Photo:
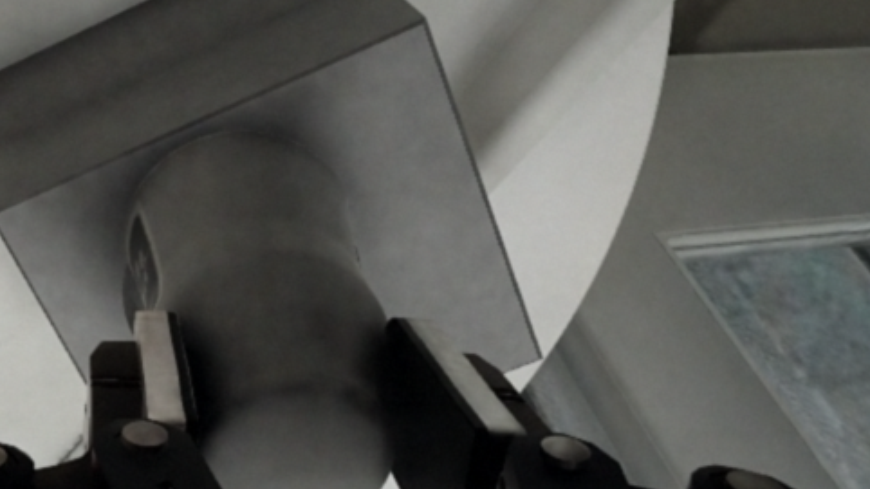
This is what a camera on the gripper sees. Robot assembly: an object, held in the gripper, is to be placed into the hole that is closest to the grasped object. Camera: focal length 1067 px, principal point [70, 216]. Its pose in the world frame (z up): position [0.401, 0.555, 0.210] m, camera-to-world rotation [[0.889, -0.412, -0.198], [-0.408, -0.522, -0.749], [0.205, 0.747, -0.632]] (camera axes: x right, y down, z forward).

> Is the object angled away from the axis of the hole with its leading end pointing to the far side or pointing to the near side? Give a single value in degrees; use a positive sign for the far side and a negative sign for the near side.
-1
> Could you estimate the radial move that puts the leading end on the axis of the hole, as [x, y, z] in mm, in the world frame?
[-4.3, -11.5, 5.7]
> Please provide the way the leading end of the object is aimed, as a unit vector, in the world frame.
[0.02, -0.44, -0.90]
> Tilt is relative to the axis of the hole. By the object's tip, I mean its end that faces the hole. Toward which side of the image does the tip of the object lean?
Right
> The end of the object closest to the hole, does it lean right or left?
It leans right.
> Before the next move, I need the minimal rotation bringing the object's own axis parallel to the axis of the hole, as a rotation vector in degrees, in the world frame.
[-1, 2, -1]
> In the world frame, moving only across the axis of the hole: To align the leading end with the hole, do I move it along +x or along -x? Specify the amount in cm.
-x, 0.4 cm
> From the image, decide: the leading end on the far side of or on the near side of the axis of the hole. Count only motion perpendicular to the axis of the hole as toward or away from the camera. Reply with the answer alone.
Near side
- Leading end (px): [236, 234]
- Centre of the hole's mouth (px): [241, 290]
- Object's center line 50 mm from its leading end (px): [275, 382]
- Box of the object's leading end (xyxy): [124, 129, 350, 328]
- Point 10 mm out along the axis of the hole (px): [249, 315]
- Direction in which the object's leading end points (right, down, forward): [0.02, -0.45, 0.89]
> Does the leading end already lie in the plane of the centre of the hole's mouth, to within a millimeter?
Yes
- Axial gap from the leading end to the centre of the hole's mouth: 0.1 cm
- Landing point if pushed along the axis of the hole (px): [236, 231]
